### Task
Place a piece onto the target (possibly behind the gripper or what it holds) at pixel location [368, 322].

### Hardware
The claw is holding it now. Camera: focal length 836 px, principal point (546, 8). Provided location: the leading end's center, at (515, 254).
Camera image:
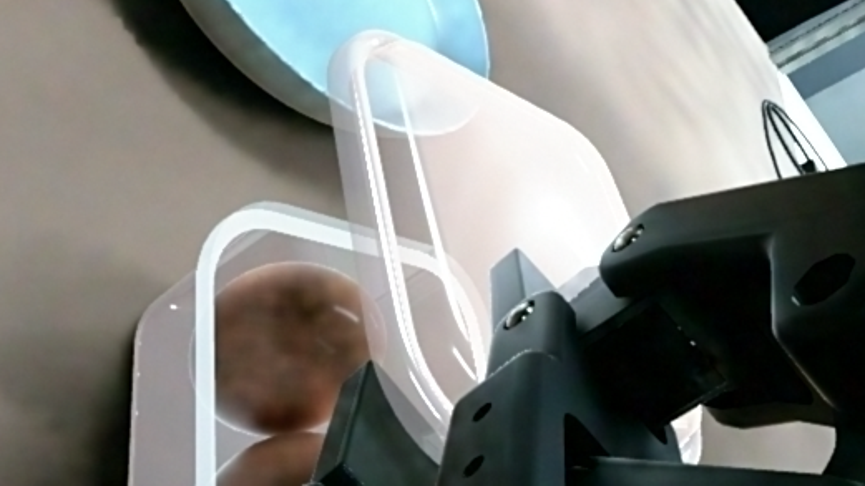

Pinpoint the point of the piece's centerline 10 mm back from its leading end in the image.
(547, 232)
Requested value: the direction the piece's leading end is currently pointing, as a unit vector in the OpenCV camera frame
[-0.75, 0.59, 0.29]
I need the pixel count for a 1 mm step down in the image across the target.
4.3
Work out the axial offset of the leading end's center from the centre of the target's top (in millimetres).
39.8 mm
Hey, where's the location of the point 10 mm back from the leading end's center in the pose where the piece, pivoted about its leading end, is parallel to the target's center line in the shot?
(549, 236)
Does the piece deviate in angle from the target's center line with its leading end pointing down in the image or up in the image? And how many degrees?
Down, 6°
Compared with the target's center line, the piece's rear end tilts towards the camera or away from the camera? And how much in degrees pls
0°
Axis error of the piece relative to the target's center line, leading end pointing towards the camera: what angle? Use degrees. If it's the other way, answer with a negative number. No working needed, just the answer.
0
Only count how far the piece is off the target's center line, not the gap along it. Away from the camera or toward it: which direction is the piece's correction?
Toward the camera.
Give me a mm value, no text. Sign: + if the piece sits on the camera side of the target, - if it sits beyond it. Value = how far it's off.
-6.9
